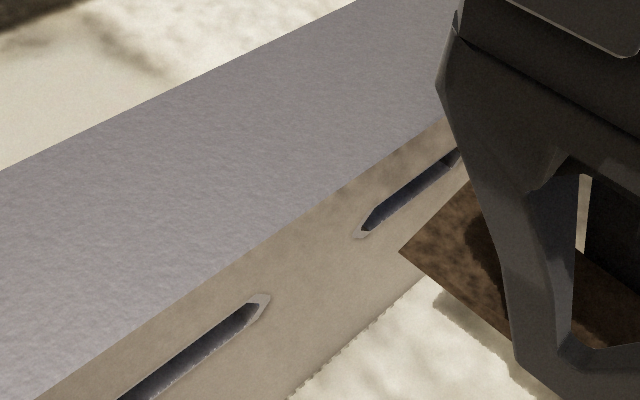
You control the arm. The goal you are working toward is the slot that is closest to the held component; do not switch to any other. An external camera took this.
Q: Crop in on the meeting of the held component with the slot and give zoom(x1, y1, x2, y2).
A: zoom(270, 30, 640, 400)
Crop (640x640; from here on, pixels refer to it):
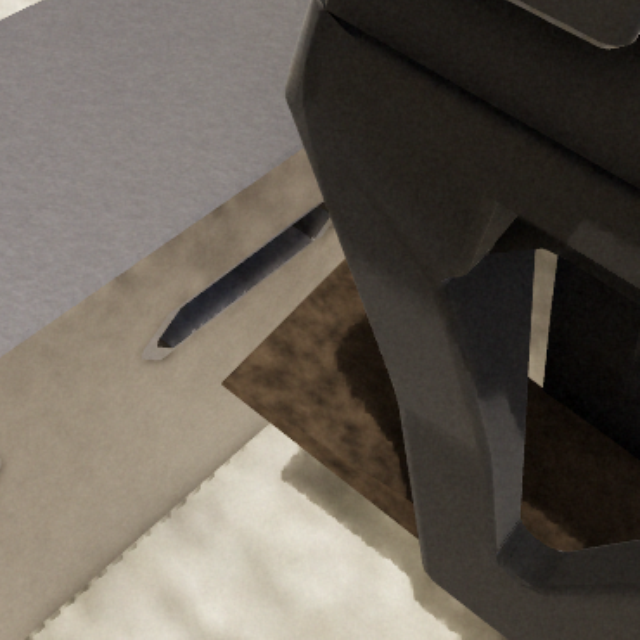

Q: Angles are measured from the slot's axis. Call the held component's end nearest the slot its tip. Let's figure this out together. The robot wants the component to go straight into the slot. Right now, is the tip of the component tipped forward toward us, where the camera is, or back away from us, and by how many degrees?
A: Forward toward us, 11 degrees.

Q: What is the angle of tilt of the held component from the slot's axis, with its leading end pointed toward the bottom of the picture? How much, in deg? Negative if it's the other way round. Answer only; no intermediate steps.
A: -2

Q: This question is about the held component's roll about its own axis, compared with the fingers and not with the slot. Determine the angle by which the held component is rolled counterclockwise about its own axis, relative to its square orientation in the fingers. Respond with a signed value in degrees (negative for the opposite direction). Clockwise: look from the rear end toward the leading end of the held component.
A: -6
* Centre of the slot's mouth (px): (251, 272)
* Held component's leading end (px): (292, 309)
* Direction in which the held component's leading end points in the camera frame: [-0.74, -0.62, 0.26]
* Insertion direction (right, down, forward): [-0.69, -0.57, 0.44]
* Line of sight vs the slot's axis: 70°
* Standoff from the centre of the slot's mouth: 7.6 mm
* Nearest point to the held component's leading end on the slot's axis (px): (295, 304)
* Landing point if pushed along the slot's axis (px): (248, 277)
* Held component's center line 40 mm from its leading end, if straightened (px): (565, 513)
